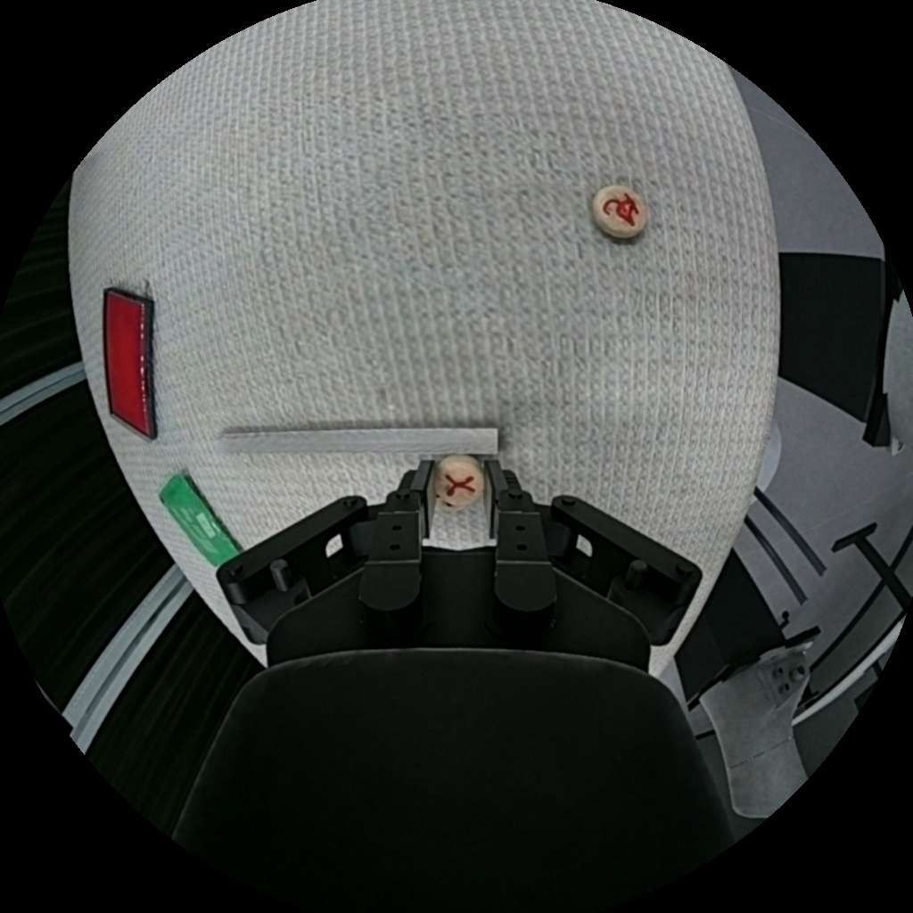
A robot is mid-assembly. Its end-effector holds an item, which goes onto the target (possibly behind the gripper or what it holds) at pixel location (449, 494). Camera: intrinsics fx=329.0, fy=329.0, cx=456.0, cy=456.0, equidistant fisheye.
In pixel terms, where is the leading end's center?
(459, 474)
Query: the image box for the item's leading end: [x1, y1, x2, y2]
[436, 452, 483, 495]
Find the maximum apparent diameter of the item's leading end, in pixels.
47 px
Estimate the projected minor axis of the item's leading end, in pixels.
42 px
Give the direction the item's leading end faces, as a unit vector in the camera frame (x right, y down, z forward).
[0.01, -0.39, 0.92]
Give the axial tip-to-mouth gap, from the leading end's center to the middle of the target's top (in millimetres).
4.7 mm
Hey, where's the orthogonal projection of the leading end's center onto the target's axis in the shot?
(448, 499)
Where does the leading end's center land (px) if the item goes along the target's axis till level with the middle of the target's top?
(460, 470)
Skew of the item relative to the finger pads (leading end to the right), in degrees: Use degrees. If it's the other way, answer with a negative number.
0
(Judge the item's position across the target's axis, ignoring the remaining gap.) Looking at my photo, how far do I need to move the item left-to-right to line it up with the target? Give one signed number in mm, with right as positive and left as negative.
-2.7 mm
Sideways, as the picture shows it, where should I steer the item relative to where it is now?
Further left
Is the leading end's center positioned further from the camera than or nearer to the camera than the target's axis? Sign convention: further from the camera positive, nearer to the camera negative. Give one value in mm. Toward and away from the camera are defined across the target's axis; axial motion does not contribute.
-16.8
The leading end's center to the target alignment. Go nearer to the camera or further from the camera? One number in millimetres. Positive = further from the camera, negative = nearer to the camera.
16.8
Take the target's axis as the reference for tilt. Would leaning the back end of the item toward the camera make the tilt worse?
Yes
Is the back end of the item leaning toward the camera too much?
Yes
